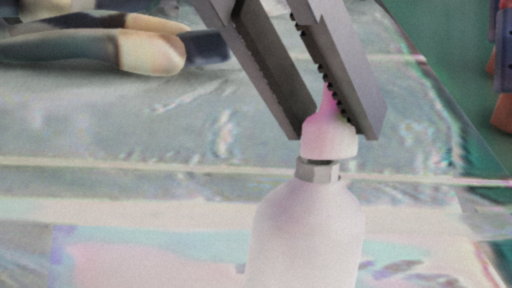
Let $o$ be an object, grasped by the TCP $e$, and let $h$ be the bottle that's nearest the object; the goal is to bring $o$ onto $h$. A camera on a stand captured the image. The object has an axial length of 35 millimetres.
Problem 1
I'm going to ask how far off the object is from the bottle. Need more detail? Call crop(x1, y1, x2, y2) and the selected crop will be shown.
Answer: crop(270, 60, 390, 180)
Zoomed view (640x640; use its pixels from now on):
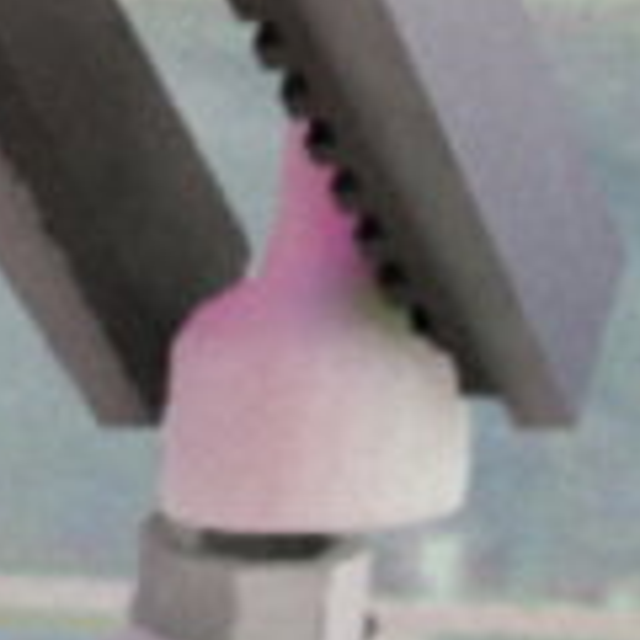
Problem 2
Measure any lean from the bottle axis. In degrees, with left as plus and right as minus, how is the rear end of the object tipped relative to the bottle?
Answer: +2°
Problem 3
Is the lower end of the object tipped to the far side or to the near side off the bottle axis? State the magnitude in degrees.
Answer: 5° to the near side
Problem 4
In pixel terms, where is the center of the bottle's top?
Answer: (255, 534)
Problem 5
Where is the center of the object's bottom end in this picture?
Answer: (310, 517)
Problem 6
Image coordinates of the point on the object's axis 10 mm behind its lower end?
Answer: (317, 339)
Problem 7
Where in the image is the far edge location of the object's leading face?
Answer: (313, 482)
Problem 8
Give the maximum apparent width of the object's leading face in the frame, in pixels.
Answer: 299
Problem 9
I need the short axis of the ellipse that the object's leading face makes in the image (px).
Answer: 69
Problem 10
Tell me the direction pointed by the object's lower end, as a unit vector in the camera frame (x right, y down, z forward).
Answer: [-0.03, 0.97, 0.22]
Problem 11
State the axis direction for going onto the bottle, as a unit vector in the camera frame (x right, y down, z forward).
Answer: [-0.07, 0.95, 0.30]
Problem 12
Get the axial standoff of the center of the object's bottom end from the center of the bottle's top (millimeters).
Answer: 1.3
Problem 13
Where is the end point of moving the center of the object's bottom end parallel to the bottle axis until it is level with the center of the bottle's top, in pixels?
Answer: (308, 538)
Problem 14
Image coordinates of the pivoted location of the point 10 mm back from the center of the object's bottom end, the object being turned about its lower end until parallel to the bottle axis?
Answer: (325, 343)
